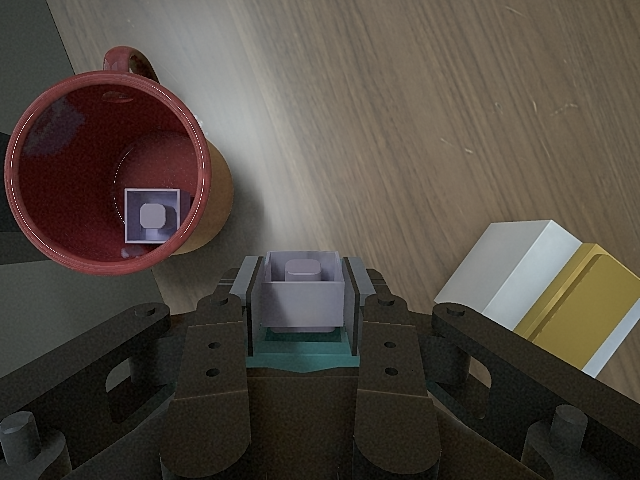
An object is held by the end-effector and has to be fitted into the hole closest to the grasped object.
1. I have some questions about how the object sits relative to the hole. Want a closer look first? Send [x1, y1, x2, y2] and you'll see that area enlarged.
[210, 210, 380, 380]
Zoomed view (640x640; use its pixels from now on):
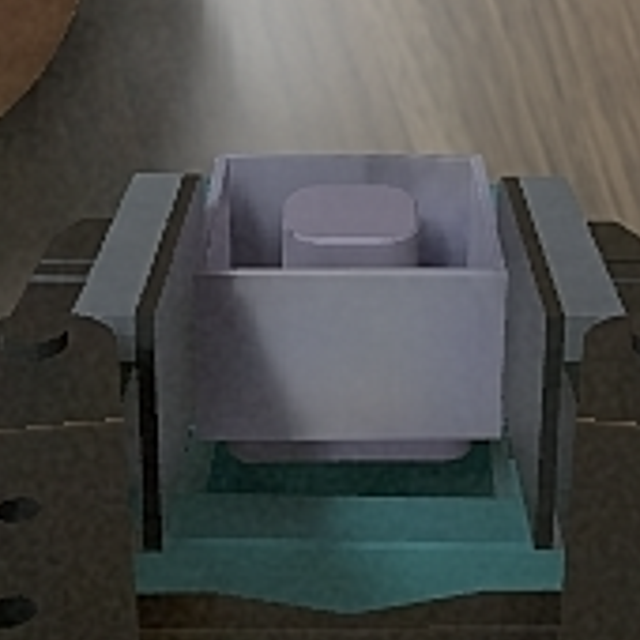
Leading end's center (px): [349, 396]
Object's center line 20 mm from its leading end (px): [350, 240]
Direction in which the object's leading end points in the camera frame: [-0.02, 0.94, 0.35]
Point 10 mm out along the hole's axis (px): [352, 333]
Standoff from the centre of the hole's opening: 2.0 mm
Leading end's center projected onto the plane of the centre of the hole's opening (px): [349, 412]

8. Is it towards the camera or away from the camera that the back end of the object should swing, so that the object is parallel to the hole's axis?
Away

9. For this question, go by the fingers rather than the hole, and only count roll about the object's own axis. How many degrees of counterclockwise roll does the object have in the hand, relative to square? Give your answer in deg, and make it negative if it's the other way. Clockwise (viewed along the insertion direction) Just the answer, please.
0

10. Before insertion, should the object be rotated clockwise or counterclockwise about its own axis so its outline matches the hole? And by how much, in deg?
Clockwise, 2 degrees
